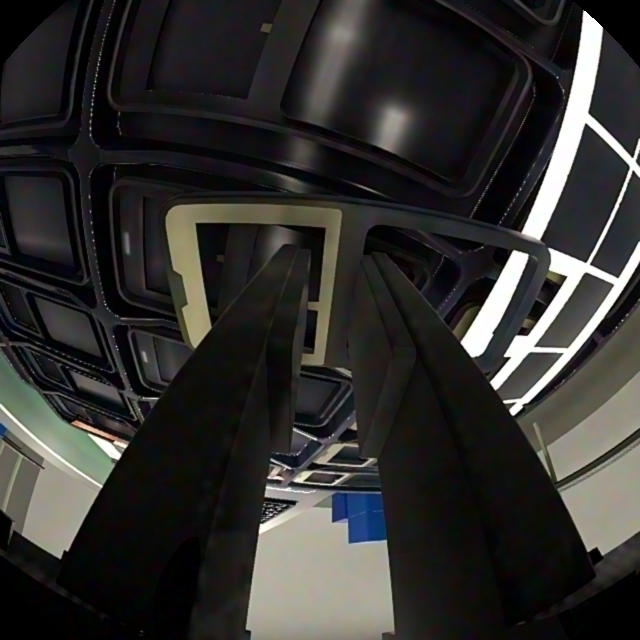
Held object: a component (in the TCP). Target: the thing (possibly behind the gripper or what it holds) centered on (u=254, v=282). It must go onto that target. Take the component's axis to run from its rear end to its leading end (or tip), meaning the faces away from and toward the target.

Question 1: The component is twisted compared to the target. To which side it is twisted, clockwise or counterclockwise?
Counterclockwise

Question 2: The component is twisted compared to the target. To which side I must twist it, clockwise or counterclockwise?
Clockwise

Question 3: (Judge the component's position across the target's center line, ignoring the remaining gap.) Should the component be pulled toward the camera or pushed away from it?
pushed

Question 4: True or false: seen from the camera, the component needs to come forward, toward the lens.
False

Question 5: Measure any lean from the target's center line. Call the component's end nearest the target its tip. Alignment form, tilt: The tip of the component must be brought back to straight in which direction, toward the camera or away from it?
The tip must be brought back 5.1° toward the camera.

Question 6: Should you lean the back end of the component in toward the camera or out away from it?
away

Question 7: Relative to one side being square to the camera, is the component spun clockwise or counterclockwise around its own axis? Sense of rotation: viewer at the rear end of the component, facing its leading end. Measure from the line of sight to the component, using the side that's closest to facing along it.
Clockwise

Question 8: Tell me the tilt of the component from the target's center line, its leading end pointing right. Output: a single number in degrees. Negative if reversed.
1.9

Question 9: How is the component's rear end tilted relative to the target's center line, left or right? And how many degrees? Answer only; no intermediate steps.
Left, 1.9°

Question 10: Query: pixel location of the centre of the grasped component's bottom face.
[363, 291]

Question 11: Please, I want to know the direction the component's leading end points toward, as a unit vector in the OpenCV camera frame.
[0.03, -0.61, 0.79]

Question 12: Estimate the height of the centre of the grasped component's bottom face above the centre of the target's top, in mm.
11 mm

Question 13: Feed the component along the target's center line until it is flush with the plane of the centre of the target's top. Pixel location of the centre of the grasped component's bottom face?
[359, 269]
